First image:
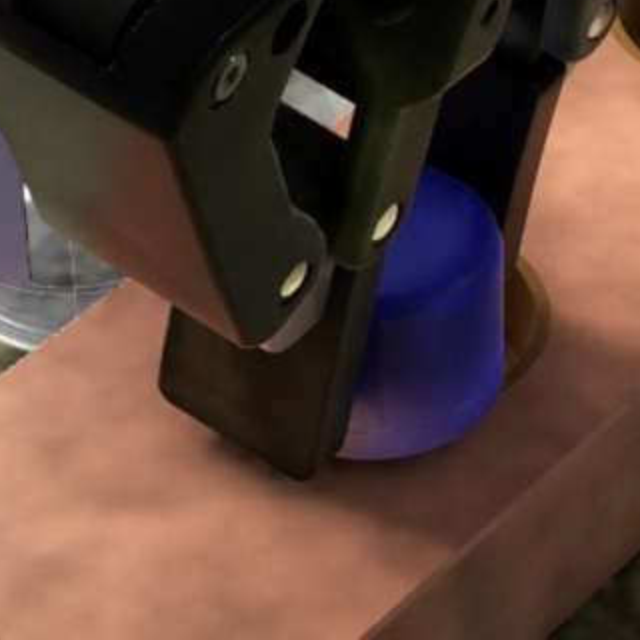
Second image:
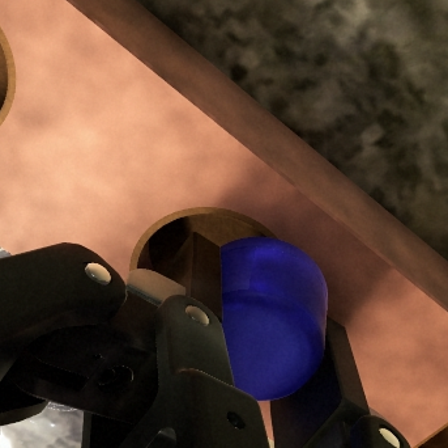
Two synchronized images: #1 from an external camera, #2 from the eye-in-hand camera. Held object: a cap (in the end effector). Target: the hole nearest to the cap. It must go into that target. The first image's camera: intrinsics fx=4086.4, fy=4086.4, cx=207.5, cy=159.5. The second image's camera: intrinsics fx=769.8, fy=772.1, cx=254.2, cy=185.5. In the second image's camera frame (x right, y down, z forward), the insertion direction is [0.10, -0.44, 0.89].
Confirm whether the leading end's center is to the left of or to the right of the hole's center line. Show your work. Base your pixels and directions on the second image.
Leading end at [261, 292], hole at [212, 281]
Gap along the axis ≈ 0.6 mm
Pushed straight in, it lands at [261, 291]
Its miss has a component of 50.2 px right
Scale that way ≈ 4.27 px/mm
Offset = 50.2 / 4.27 = 11.8 mm
=> Right
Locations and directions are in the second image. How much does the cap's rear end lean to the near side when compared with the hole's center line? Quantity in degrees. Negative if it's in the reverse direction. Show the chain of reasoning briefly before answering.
Leading end at [261, 292]
20 mm back along its center line: [252, 347]
If it were straight, that would be at [252, 347]
The difference has a component of 0.9 px to the far side
At about 3.8 px/mm, that's 0.9 / 3.8 = 0.2 mm
Its rear end leans asin(0.2 / 20) = 1° that way, so its leading end points to the near side
=> -1
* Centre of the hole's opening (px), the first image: [382, 312]
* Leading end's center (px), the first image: [369, 372]
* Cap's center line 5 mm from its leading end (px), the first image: [369, 339]
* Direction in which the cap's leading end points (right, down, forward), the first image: [0.03, 0.80, 0.61]
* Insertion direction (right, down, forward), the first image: [0.02, 0.79, 0.61]
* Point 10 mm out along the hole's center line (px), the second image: [205, 306]
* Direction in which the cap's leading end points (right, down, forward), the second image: [0.10, -0.45, 0.89]
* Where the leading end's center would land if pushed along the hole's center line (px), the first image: [369, 376]
